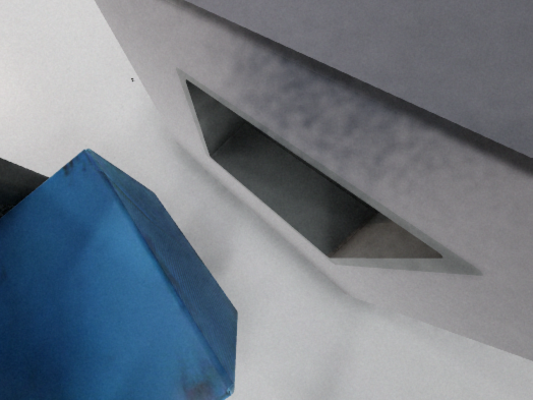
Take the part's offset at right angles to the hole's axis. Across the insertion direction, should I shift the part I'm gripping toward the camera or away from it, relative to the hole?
I should shift it away from the camera.

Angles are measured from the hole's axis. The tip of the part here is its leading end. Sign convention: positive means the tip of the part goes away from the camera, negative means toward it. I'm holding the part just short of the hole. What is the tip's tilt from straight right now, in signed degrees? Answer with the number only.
-2

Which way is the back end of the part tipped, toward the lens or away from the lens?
Away from the lens

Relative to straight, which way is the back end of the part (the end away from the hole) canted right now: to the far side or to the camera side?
Far side

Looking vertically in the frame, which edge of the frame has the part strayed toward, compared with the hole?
The top edge

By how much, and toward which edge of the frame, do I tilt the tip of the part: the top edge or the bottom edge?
6° toward the top edge
